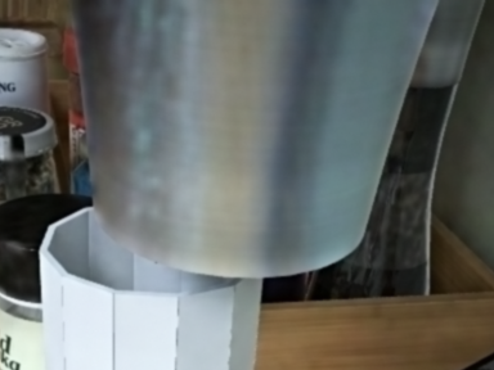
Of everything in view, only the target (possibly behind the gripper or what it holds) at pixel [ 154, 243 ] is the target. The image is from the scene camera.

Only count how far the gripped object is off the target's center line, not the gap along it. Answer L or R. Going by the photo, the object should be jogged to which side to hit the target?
L
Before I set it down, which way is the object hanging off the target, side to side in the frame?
Right
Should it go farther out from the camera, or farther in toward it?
Farther out from the camera, 6.0 mm.
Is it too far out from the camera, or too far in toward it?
Too far in toward the camera, 6.0 mm.
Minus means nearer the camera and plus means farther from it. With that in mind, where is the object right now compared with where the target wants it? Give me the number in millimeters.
-6.0 mm
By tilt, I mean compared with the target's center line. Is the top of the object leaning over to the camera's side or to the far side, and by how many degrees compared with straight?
To the camera's side, 3 degrees.
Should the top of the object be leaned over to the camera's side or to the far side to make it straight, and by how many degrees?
To the far side, 3 degrees.
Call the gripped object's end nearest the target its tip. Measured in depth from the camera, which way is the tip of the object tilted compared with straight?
Away from the camera
